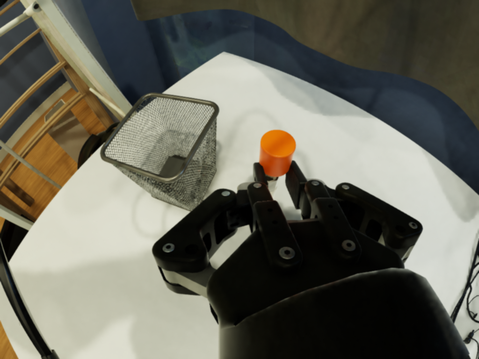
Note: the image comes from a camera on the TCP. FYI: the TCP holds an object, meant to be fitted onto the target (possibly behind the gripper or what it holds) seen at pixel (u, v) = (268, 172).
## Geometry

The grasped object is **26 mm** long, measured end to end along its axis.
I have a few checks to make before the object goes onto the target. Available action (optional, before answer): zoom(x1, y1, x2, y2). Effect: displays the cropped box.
zoom(210, 110, 310, 210)
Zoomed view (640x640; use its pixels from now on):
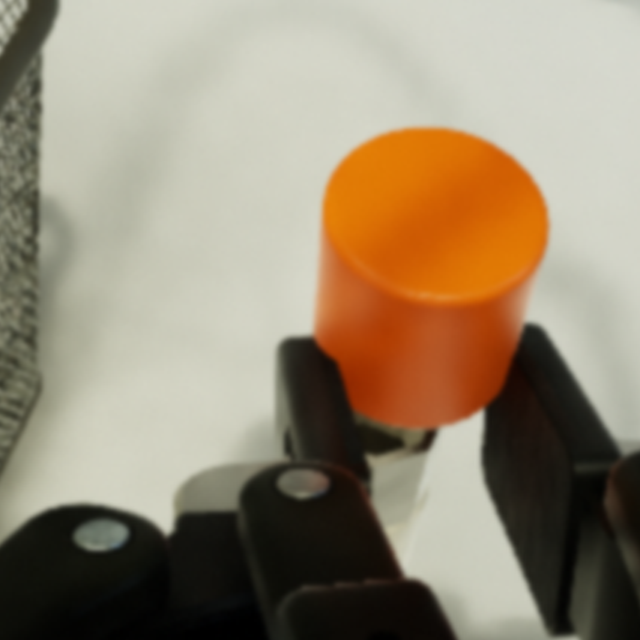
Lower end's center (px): [412, 345]
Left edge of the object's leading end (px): [313, 327]
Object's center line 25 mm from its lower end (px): [436, 216]
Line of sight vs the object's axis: 34 deg
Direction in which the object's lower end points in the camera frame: [0.03, 0.49, 0.87]
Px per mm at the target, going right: 7.8
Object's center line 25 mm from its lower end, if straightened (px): [436, 219]
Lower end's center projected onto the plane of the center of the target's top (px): [402, 397]

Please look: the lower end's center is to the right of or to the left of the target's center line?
Right

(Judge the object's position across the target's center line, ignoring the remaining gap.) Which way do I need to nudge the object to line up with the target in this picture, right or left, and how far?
Left, 3 mm

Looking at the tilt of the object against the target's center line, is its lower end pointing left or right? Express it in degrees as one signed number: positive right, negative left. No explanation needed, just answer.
0

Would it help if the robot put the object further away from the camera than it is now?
No

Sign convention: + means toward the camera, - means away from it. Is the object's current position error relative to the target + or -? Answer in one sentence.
The error is -.

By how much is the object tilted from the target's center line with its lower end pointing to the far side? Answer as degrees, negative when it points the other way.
-1
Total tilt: 1 deg
